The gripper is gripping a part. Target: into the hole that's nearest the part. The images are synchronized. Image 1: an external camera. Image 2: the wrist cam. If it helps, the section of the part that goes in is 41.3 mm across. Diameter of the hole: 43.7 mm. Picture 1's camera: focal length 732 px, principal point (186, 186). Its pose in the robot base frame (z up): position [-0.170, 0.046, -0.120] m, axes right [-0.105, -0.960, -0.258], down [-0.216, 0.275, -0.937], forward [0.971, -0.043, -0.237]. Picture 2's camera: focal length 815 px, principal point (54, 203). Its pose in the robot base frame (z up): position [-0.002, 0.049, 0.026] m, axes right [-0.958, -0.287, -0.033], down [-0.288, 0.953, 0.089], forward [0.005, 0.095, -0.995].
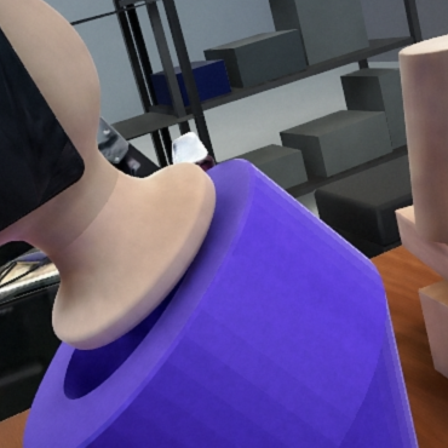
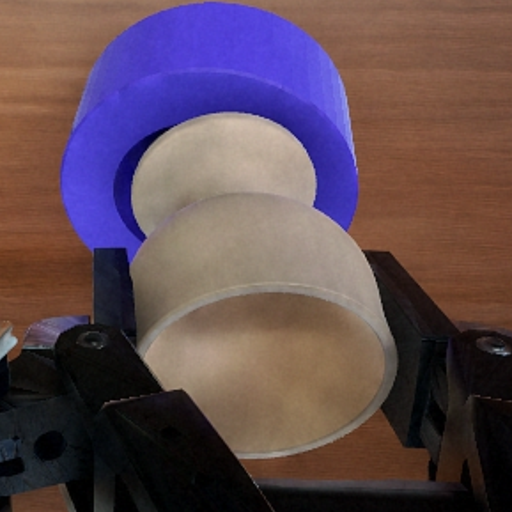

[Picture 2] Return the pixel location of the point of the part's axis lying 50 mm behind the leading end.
(253, 348)
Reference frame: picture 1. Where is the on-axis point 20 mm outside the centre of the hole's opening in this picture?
(49, 240)
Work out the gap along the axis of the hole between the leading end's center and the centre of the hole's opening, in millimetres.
4.3 mm
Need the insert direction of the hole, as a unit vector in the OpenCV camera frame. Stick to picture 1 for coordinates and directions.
[0.77, 0.60, 0.22]
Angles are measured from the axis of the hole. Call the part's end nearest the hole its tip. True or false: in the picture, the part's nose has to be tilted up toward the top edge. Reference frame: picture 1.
True
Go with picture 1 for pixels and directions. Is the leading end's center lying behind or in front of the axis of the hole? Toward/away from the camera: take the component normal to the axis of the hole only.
in front
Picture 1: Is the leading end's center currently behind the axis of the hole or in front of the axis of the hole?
in front
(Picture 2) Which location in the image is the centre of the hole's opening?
(203, 197)
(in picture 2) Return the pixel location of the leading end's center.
(220, 186)
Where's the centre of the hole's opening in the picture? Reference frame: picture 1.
(132, 299)
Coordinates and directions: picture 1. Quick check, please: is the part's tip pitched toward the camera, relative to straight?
No
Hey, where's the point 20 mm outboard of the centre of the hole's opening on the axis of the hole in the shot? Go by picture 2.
(198, 253)
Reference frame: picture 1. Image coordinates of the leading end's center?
(140, 259)
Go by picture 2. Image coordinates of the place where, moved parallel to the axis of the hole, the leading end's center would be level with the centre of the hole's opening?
(221, 175)
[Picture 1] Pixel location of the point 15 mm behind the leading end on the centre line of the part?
(81, 211)
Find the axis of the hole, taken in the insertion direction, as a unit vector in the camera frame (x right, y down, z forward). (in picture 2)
[0.19, -0.63, 0.75]
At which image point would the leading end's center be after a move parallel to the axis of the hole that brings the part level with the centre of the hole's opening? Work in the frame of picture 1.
(158, 272)
